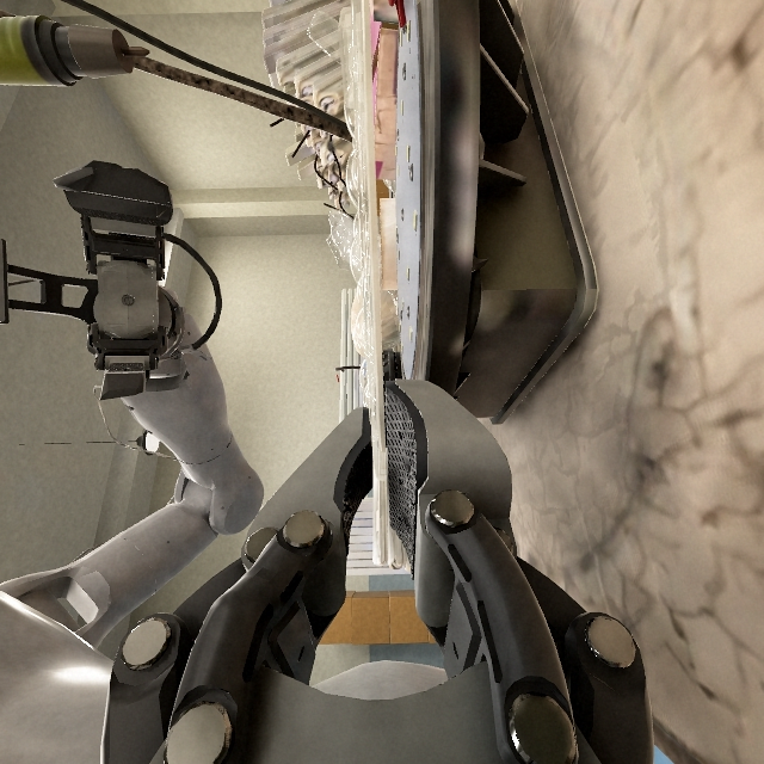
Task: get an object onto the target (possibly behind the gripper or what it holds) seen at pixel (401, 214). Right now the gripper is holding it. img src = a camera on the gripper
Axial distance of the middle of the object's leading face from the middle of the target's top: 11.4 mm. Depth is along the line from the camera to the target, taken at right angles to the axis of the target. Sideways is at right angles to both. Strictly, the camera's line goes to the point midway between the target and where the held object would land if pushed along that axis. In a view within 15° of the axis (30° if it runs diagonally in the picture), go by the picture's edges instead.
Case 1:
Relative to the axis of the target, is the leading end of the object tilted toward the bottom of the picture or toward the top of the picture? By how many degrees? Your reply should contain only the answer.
0.6° up

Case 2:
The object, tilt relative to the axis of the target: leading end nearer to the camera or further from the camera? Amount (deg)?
0.1° nearer
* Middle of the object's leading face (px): [378, 252]
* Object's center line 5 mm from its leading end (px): [367, 252]
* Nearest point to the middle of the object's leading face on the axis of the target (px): [377, 215]
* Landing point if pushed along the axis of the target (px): [403, 251]
